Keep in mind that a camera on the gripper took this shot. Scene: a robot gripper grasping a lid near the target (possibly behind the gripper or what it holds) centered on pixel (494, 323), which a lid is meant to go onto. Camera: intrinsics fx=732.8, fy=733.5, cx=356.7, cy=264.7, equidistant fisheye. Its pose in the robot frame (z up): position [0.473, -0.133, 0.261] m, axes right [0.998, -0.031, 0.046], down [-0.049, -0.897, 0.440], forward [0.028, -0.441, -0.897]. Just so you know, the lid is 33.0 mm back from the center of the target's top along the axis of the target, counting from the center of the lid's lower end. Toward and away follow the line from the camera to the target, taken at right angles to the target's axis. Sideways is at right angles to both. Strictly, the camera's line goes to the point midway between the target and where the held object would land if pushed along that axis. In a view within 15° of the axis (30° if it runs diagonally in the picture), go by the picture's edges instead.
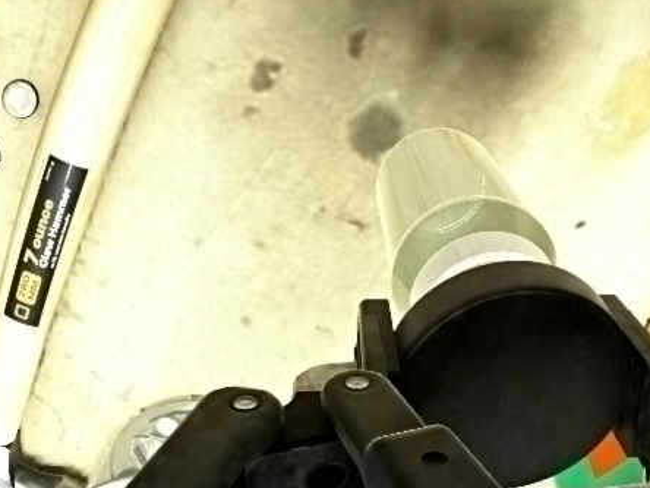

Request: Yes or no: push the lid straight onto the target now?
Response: No. Move the lid 2.0 mm to the right and 10.8 mm further from the camera. Then slide it straight on.
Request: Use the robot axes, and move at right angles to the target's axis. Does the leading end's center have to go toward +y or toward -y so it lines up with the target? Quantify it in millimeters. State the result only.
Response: -y, 9.3 mm
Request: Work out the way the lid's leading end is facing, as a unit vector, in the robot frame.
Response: [0.00, 0.01, -1.00]
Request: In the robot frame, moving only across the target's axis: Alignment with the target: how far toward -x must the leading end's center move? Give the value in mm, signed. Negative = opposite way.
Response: -5.8
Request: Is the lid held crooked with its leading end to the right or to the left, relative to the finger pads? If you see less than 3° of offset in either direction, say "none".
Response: none
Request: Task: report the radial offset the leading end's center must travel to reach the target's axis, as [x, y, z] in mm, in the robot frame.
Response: [5.8, -9.3, 0.0]
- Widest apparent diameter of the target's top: 158 px
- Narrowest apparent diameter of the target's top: 131 px
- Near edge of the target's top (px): (467, 257)
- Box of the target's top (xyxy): [415, 251, 569, 388]
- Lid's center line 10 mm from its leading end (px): (513, 396)
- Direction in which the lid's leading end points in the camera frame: [-0.05, -0.45, 0.89]
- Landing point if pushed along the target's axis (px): (473, 292)
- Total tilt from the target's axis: 1°
